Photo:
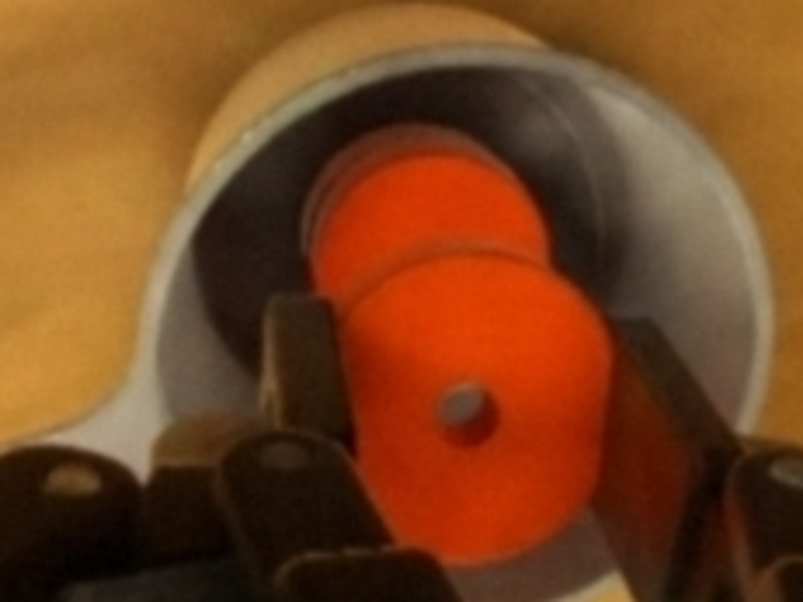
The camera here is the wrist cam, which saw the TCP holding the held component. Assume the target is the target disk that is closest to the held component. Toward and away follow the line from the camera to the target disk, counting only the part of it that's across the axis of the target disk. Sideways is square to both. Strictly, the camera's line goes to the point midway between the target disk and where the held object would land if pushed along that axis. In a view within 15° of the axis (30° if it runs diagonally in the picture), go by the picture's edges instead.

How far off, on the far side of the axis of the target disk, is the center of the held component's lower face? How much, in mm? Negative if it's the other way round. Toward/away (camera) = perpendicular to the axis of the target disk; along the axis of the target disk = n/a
-6.9

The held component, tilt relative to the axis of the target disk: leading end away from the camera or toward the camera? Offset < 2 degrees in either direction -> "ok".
away

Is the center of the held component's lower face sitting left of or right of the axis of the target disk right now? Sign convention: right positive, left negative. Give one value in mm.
-3.3

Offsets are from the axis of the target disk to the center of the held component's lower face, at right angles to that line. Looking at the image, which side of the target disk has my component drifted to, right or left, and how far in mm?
Left, 3.3 mm

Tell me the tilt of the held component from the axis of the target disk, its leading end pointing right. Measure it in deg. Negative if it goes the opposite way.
-4.9

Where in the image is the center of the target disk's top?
(434, 269)

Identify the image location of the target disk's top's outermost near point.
(391, 162)

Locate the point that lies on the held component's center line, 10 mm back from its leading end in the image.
(471, 413)

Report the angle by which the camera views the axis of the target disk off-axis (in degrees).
22.8 degrees

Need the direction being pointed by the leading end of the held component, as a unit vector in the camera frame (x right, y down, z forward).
[0.02, -0.28, 0.96]

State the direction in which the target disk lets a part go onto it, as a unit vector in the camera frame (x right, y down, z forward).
[0.03, -0.45, 0.89]

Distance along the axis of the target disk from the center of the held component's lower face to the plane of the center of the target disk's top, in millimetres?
53.4 mm

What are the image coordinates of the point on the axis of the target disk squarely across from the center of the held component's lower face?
(498, 428)

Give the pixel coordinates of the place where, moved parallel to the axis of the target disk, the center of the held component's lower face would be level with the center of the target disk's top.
(399, 238)

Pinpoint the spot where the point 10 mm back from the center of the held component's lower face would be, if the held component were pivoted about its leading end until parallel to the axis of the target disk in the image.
(469, 428)

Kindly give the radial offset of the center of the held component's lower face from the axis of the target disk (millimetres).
7.6 mm
